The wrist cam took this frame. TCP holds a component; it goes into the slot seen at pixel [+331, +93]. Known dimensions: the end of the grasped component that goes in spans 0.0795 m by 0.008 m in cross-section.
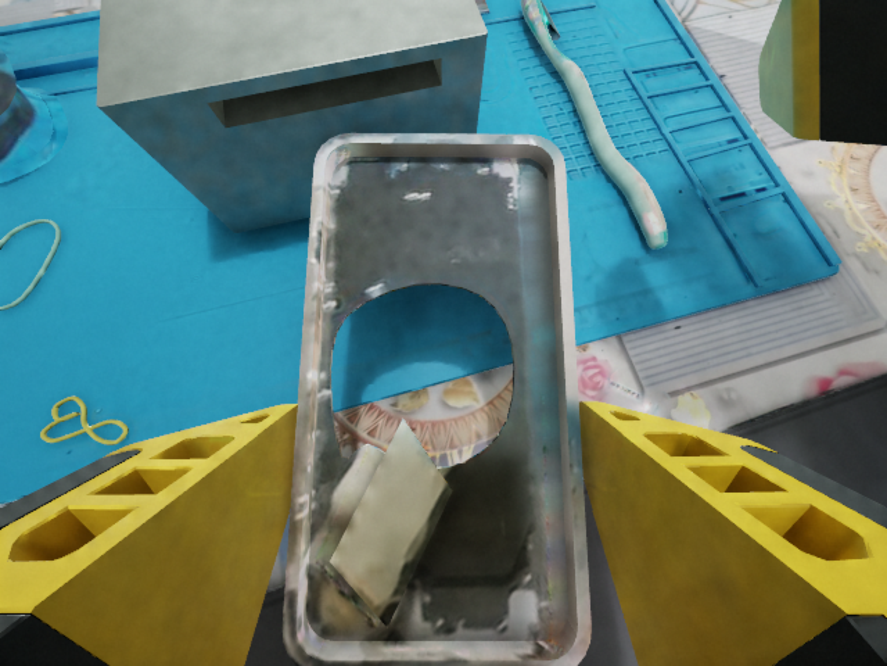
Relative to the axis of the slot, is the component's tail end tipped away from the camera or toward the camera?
Away
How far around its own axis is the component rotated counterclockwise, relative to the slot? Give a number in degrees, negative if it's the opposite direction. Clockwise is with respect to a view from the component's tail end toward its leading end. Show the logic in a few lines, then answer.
Across its leading end, its midline runs from (337, 141) to (542, 143)
Matched to the slot, that would run from (337, 141) to (541, 144)
So it's rolled about 0°
Answer: 0
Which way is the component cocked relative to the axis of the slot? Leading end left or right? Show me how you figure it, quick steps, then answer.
Leading end at (440, 142)
50 mm back along its center line: (439, 288)
If it were straight, that would be at (482, 275)
The difference has a component of 43.1 px left
At about 3.32 px/mm, that's 43.1 / 3.32 = 13.0 mm
Its tail end leans asin(13.0 / 50) = 15° that way, so its leading end points right
Answer: Right
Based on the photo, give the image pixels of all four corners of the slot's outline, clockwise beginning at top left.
(207, 103), (441, 58), (441, 85), (225, 128)
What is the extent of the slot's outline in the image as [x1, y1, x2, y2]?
[207, 58, 441, 128]
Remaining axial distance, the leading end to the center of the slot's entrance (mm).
32.3 mm
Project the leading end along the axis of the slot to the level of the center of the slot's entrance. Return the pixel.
(417, 72)
